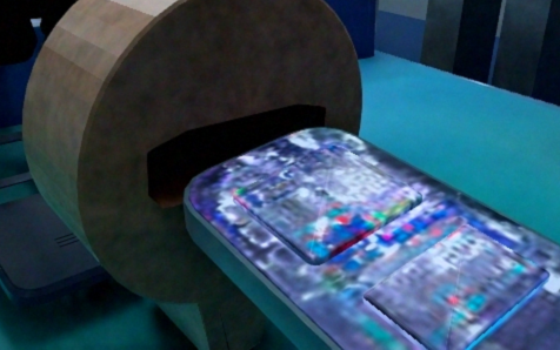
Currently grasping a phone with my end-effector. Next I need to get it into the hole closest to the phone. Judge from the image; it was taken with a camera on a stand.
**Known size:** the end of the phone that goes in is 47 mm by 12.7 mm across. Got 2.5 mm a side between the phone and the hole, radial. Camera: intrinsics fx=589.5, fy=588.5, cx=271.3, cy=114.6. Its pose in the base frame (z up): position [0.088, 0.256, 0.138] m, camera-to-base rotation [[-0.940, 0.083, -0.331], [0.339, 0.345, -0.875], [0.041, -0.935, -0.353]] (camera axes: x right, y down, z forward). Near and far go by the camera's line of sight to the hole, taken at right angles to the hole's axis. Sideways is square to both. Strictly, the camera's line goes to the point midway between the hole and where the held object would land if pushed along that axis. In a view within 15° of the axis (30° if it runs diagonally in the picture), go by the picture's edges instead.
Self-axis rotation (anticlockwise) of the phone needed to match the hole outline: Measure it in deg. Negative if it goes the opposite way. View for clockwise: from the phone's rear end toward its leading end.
-8

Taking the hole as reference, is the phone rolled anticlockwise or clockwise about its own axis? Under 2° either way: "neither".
Anticlockwise

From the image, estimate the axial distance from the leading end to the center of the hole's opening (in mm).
3 mm

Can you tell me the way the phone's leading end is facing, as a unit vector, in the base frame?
[0.32, -0.94, 0.08]

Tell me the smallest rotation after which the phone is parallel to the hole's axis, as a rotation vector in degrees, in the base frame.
[4, 1, 1]

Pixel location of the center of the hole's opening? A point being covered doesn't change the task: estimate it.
(245, 150)

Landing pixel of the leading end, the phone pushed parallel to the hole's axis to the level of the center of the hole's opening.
(244, 159)

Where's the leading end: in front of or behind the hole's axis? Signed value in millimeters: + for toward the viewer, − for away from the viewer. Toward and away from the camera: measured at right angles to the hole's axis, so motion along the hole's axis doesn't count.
-1

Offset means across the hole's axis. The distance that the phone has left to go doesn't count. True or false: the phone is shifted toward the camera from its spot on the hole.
False

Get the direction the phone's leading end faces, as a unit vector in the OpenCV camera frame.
[-0.62, -0.37, 0.69]

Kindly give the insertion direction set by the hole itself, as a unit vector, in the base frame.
[0.33, -0.94, 0.00]

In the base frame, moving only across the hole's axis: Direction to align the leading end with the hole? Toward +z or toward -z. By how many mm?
+z, 2 mm

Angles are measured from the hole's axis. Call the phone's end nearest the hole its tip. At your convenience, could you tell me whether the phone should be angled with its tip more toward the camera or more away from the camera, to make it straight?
Away

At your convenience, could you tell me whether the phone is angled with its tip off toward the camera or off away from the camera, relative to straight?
Toward

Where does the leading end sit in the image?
(251, 164)

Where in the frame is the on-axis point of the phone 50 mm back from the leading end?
(418, 284)

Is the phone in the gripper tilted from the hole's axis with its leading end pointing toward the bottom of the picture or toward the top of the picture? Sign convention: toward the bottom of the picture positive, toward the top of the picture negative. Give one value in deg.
-4

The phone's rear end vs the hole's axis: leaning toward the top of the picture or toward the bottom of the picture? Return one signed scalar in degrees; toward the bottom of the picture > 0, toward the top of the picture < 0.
+4

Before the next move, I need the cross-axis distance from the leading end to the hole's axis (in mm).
2 mm
